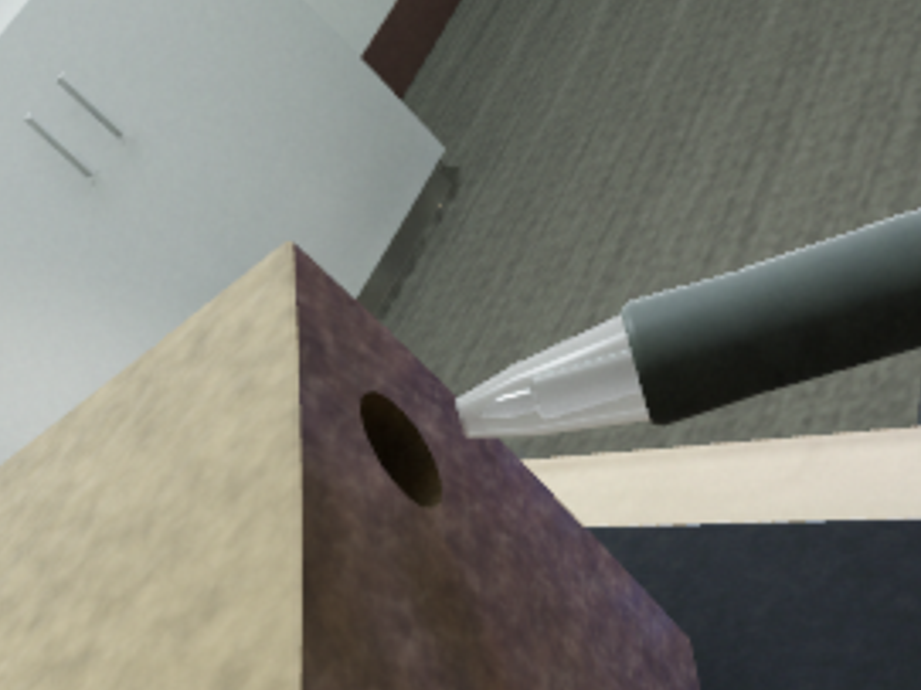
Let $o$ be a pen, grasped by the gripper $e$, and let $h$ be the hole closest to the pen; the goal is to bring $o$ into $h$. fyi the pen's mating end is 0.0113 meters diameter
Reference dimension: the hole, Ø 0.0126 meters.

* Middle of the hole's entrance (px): (402, 449)
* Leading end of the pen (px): (462, 418)
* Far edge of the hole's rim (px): (422, 436)
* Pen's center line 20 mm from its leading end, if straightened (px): (635, 299)
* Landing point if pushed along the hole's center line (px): (401, 458)

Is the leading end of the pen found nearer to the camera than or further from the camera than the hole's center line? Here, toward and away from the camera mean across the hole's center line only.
Nearer

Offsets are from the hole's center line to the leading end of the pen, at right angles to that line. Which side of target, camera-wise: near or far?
Near.

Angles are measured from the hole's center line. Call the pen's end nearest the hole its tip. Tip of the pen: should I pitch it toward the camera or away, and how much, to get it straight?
Away, 11°

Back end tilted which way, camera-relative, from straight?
Away from the camera.

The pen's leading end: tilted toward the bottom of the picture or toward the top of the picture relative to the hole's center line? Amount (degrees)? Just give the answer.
17° up

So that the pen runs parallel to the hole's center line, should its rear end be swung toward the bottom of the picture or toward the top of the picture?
Up
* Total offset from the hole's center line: 2 mm
